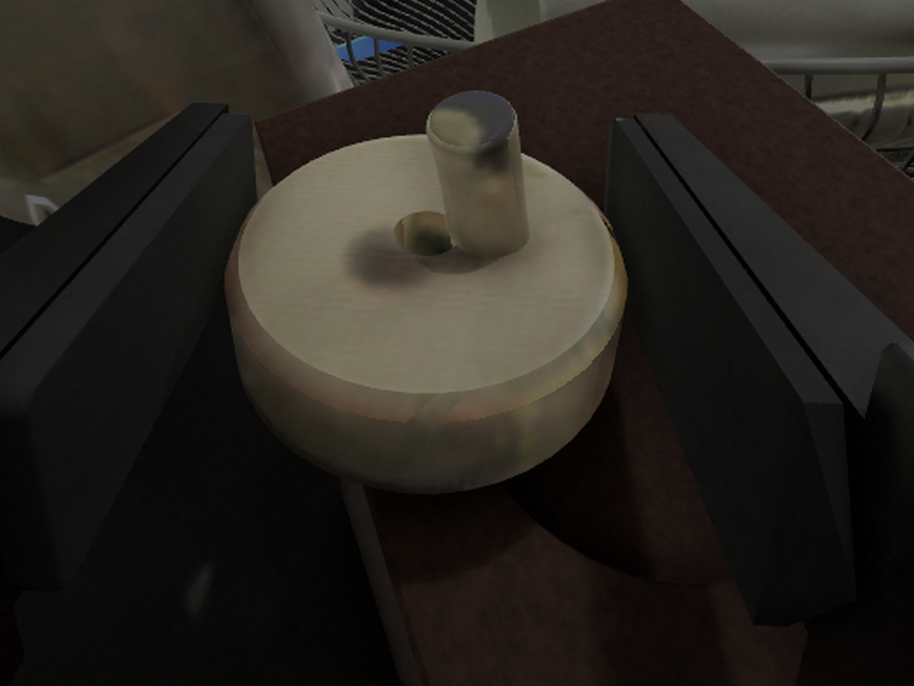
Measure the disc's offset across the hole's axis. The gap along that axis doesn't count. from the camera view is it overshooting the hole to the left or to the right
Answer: to the left
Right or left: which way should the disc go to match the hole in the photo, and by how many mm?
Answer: Right, 24 mm
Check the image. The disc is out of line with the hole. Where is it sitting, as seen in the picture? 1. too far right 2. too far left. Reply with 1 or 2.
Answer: 2
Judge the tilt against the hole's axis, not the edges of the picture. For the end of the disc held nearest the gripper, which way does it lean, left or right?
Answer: right
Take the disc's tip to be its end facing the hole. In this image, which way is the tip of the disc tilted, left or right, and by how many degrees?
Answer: Left, 4 degrees
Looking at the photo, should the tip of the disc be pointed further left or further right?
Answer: It should be pointed further right.
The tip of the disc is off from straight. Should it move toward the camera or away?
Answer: away
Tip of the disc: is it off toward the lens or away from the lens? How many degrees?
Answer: Toward the lens, 15°
